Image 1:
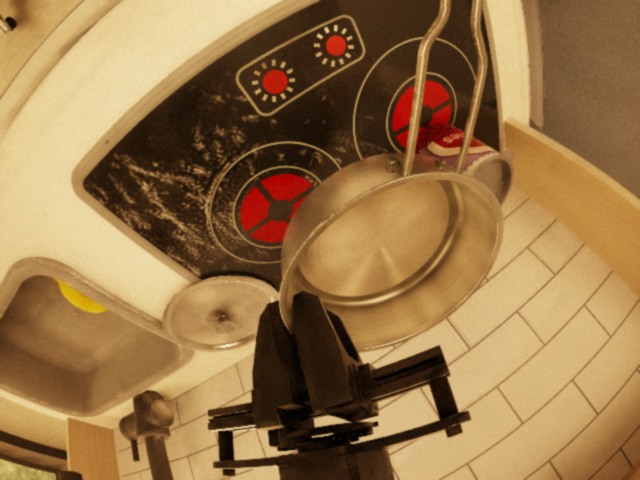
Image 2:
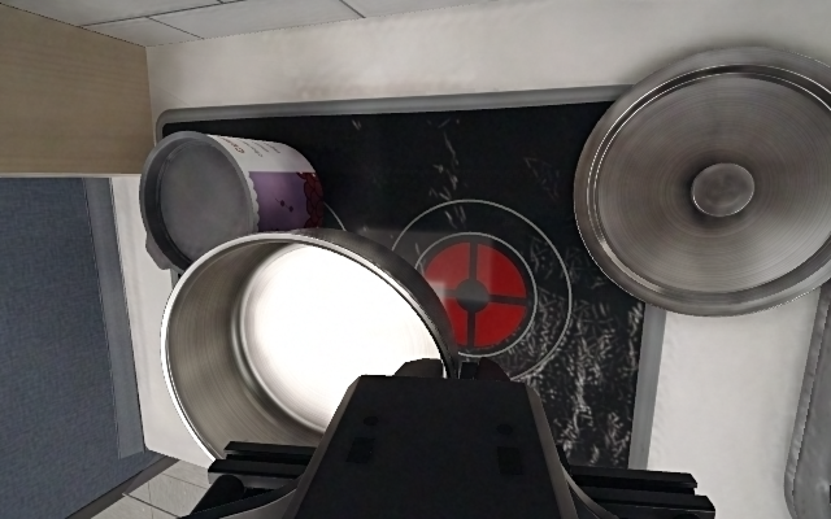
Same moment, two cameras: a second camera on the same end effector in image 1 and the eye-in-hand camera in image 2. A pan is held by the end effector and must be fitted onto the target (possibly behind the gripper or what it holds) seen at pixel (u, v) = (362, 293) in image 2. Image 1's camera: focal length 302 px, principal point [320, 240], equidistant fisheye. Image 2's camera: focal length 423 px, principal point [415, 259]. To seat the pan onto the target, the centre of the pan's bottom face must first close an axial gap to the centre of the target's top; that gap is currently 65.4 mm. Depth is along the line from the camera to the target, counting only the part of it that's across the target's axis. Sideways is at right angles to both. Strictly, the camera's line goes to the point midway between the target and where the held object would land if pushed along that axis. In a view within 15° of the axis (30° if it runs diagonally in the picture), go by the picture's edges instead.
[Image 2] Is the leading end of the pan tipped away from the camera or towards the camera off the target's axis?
Away

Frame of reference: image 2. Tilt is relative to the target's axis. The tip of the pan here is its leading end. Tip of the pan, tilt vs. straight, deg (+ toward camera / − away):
-3°

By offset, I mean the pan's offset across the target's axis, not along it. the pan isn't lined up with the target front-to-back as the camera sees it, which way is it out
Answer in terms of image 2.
forward, toward the camera

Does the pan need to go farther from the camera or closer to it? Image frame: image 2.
Farther from the camera, by 20 mm.

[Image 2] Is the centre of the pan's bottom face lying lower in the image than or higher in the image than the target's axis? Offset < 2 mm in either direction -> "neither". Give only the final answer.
Lower

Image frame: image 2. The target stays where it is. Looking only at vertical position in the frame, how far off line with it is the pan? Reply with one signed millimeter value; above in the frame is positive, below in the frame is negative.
-13 mm
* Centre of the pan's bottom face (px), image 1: [377, 239]
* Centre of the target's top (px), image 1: [354, 152]
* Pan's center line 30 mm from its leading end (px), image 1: [405, 286]
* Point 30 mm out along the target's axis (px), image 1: [379, 174]
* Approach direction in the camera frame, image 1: [-0.38, -0.61, 0.69]
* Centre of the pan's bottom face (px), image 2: [338, 345]
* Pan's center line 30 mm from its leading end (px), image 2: [297, 392]
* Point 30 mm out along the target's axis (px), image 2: [332, 309]
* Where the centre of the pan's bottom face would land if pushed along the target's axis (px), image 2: [405, 298]
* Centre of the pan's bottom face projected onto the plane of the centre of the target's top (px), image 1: [322, 173]
